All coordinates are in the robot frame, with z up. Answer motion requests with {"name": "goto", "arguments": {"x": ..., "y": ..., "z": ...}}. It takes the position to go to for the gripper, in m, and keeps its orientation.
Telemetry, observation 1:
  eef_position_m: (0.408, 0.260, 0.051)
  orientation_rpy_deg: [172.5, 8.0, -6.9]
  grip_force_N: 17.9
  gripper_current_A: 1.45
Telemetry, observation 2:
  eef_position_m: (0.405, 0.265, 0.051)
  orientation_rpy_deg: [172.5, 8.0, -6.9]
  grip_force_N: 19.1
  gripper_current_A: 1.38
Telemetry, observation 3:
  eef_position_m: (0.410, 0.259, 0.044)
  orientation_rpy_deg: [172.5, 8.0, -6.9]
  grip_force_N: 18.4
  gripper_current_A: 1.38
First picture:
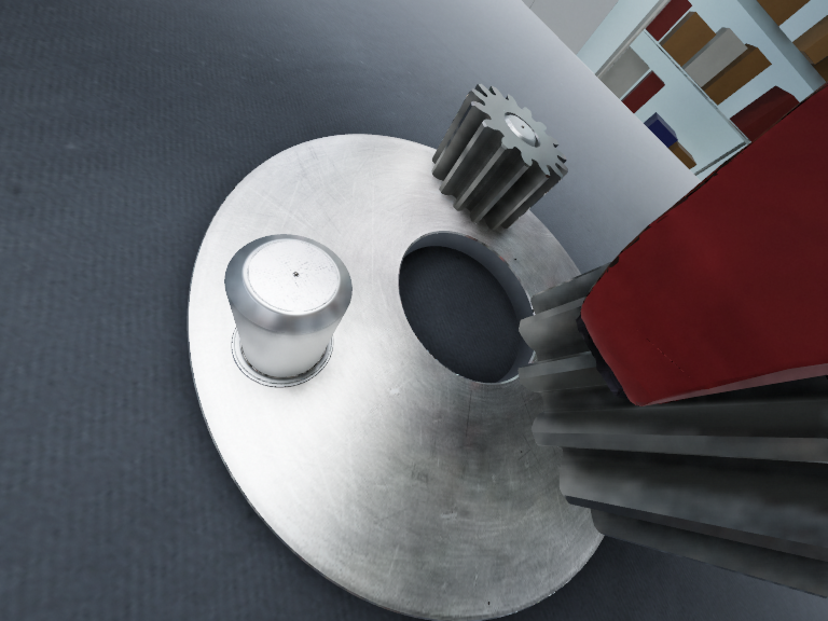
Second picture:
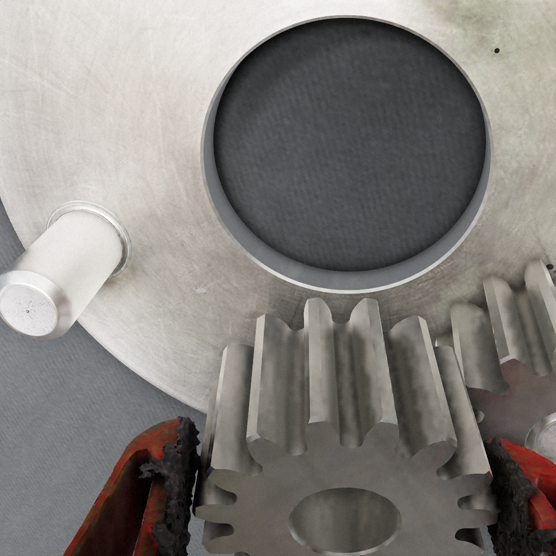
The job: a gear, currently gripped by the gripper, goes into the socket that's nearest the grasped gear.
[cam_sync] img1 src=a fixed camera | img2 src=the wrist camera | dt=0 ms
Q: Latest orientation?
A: [172.5, 8.0, -6.9]

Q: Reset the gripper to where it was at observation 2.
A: {"name": "goto", "arguments": {"x": 0.405, "y": 0.265, "z": 0.051}}
